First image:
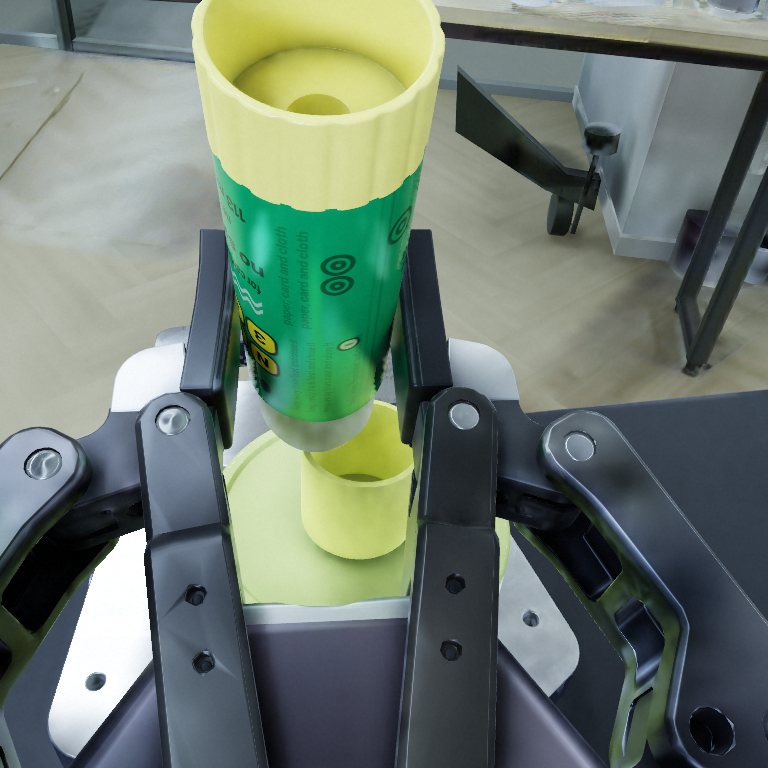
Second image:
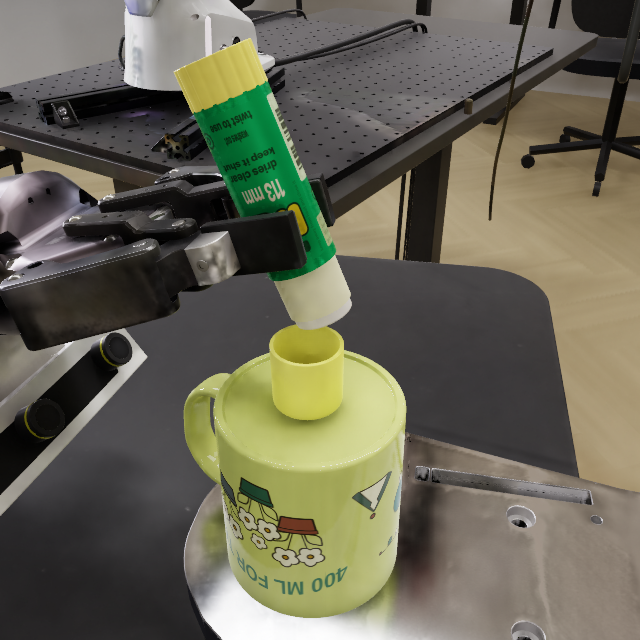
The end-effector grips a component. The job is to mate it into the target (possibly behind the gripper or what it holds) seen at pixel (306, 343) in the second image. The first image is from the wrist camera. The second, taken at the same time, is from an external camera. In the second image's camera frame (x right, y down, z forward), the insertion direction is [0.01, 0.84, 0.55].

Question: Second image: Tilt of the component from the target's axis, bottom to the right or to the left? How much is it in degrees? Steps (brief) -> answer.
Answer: Bottom at x=324, y=314
50 mm back along its center line: x=277, y=206
If it were straight, that would be at x=323, y=203
The difference has a component of 46.8 px to the left
At about 2.6 px/mm, that's 46.8 / 2.6 = 18.0 mm
Its top leans asin(18.0 / 50) = 21° that way, so its bottom points to the right
Answer: right, 21°
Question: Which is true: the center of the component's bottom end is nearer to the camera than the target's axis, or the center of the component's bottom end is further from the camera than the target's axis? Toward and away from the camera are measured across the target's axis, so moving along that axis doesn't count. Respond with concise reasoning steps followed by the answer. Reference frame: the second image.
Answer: The second image: bottom at x=324, y=314, target at x=306, y=343
The first image: bottom at x=316, y=405, target at x=363, y=440
Let g be the gap along the axis, d the offset away from the second image's camera, and s the offset to the right in the second image
s ≈ 7.7 mm
In the second image it looks 11.9 mm out along the axis: 0.82 g + 0.58 d - 0.01 s = 11.9
In the first image it looks -12.0 mm across the axis (right is positive): -0.9 d - 0.44 s = -12.0
Solving: g = 7.8 mm, d = 9.6 mm
Answer: further
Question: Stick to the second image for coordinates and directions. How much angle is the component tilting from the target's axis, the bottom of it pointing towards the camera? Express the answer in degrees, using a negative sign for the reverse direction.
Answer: 9
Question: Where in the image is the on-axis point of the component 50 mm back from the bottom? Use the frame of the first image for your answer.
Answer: x=317, y=295
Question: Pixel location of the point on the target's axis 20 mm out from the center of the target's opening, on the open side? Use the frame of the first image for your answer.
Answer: x=368, y=379
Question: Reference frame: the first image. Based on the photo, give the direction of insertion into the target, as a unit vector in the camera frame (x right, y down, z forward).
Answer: [-0.07, 0.75, 0.66]
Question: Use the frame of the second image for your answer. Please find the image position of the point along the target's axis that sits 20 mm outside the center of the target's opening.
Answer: x=305, y=302
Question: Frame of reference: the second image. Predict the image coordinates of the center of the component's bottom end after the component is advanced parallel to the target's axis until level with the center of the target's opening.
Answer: x=324, y=330
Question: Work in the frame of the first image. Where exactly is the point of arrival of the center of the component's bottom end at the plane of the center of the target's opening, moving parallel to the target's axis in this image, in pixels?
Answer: x=316, y=428
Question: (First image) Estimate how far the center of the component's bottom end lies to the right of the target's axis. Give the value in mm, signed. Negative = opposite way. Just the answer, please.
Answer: -11.9
